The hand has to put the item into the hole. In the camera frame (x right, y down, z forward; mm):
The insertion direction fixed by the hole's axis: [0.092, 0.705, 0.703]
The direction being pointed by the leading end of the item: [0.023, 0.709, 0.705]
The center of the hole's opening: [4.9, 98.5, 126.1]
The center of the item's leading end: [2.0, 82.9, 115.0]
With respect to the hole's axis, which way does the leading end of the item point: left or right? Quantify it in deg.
4 deg left
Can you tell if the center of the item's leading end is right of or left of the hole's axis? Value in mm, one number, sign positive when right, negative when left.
-1
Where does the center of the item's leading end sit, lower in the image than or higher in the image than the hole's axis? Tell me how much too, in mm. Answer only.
3 mm higher
